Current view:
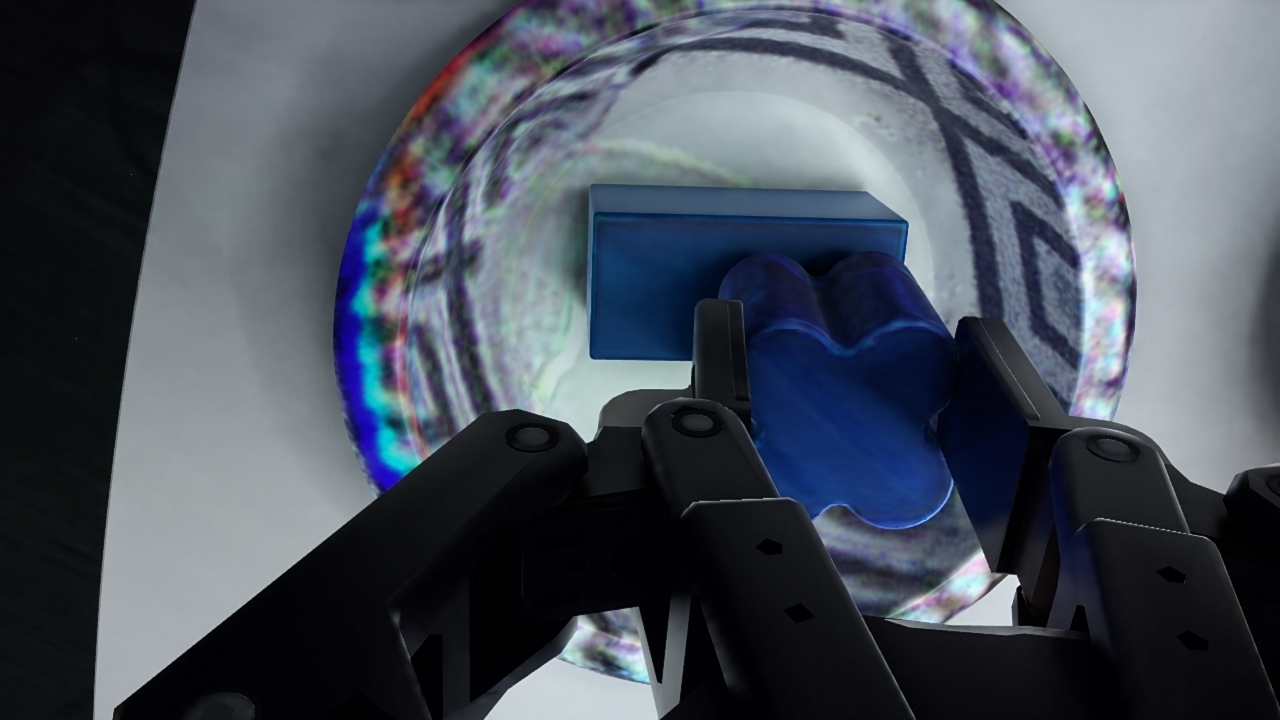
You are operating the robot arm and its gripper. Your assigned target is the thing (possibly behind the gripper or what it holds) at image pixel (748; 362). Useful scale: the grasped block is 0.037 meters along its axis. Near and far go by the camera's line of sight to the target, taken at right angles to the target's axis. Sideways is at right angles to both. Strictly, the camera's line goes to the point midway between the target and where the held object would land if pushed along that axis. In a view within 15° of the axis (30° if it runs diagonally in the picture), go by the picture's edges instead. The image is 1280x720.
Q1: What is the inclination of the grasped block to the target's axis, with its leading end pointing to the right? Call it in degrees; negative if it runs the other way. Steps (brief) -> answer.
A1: Leading end at (814, 344)
30 mm back along its center line: (836, 413)
If it were straight, that would be at (855, 406)
The difference has a component of 20.4 px to the left
At about 6.3 px/mm, that's 20.4 / 6.3 = 3.2 mm
Its back end leans asin(3.2 / 30) = 6° that way, so its leading end points to the right
Answer: 6
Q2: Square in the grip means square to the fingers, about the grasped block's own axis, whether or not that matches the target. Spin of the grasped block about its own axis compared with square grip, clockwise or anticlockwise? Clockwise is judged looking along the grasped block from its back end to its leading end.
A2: anticlockwise
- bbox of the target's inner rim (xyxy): [404, 8, 1079, 648]
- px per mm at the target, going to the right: 5.3
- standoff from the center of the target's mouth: 2.7 mm
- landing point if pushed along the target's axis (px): (811, 340)
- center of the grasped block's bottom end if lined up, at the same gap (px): (750, 367)
